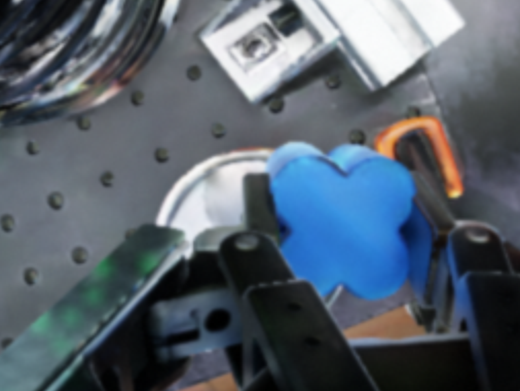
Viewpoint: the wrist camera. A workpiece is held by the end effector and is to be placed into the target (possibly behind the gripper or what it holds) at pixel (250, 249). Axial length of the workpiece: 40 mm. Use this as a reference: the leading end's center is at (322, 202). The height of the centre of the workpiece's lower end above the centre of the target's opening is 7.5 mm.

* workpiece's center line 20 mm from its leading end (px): (332, 214)
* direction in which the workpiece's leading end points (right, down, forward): [-0.01, -0.15, 0.99]
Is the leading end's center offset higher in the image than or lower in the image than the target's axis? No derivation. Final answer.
higher
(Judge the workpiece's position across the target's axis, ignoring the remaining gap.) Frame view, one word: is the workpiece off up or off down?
up
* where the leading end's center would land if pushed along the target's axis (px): (320, 199)
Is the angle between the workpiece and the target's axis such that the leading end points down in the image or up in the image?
up
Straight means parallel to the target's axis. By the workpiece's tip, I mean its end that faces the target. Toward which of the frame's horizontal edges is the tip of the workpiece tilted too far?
Toward the top edge
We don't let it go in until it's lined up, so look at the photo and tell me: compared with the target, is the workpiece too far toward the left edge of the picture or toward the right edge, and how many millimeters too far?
Toward the right edge, 22.4 mm
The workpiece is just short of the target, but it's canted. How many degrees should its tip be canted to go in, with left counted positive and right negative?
-2°
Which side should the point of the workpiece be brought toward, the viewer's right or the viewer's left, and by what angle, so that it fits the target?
The viewer's right, 2°
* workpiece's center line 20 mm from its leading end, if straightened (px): (329, 210)
